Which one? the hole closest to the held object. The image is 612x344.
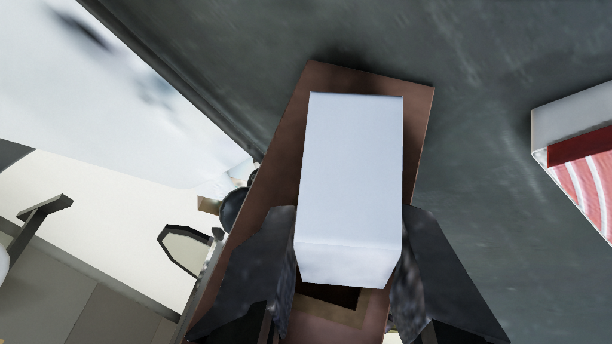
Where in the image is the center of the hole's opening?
(333, 234)
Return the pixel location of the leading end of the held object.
(346, 219)
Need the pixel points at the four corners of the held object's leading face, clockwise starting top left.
(315, 158), (386, 162), (382, 290), (302, 283)
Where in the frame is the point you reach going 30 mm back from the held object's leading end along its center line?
(350, 176)
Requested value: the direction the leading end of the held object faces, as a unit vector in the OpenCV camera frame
[0.05, 0.43, 0.90]
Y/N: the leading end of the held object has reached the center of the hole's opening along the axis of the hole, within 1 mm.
No
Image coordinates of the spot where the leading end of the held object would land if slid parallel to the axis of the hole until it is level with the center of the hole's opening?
(344, 230)
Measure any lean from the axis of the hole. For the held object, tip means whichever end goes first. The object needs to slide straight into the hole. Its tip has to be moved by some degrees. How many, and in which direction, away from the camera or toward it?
10 degrees, toward the camera.
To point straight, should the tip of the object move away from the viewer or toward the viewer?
toward
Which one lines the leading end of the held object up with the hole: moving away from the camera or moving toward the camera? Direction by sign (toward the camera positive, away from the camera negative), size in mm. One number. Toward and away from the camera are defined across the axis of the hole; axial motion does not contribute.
2
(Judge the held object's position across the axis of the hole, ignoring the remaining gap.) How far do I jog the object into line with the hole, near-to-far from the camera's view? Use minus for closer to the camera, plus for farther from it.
-2 mm
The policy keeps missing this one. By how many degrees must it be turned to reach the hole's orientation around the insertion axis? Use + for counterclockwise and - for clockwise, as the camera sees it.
-11°
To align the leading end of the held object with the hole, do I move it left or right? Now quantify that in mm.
Left, 3 mm
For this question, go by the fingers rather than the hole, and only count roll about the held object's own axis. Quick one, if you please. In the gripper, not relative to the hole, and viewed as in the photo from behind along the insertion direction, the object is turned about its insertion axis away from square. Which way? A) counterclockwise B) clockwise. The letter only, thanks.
B
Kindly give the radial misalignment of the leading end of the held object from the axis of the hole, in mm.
4 mm
